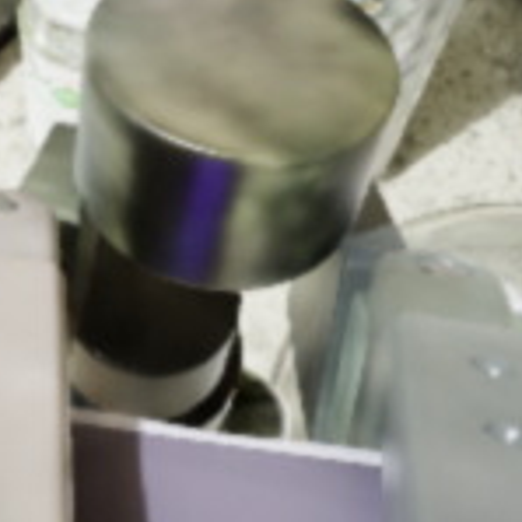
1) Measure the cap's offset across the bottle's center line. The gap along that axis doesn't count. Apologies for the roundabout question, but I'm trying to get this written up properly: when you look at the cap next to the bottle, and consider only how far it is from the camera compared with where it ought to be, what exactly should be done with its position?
Move it farther from the camera

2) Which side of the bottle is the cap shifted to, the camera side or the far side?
The camera side, 4.9 mm.

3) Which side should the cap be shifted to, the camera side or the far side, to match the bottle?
The far side, 4.9 mm.

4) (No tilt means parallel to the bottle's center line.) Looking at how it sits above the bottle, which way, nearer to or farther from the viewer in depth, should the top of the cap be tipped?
Toward the viewer

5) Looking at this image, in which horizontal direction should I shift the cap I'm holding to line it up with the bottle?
To the left.
